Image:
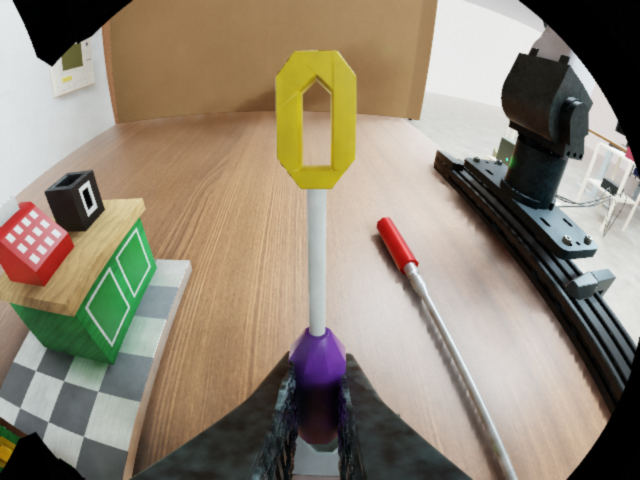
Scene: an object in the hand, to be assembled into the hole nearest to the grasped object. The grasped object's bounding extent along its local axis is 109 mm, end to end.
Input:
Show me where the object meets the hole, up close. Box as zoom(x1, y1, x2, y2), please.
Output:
zoom(200, 250, 430, 480)
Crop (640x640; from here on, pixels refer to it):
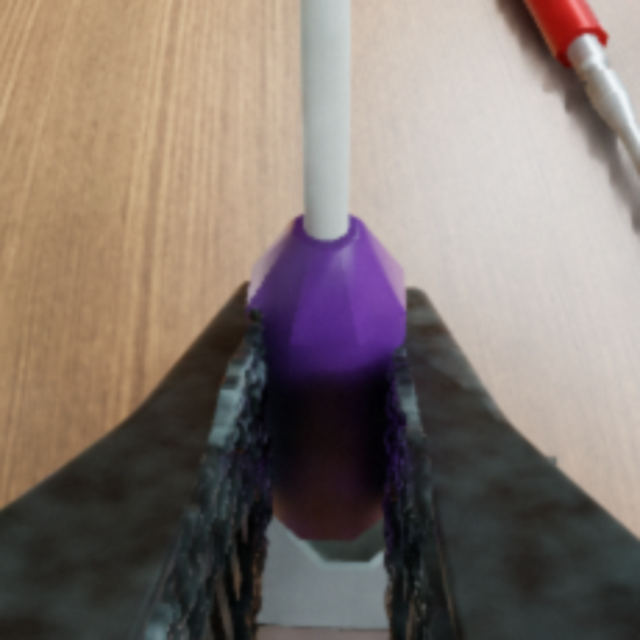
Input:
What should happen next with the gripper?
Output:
Tilt the object's tail end 3° right and 15° down in the image, pivoting on its leading end. Move the object 0.45 cm right and 0.66 cm up in the image. Then push it straight in.
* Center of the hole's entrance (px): [347, 515]
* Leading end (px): [328, 499]
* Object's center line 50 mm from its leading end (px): [326, 191]
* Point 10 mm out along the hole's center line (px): [352, 498]
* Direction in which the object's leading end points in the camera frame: [0.00, 0.93, 0.36]
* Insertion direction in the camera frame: [-0.05, 0.80, 0.60]
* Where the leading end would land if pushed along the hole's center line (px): [319, 552]
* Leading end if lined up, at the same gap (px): [363, 453]
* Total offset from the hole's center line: 0.80 cm
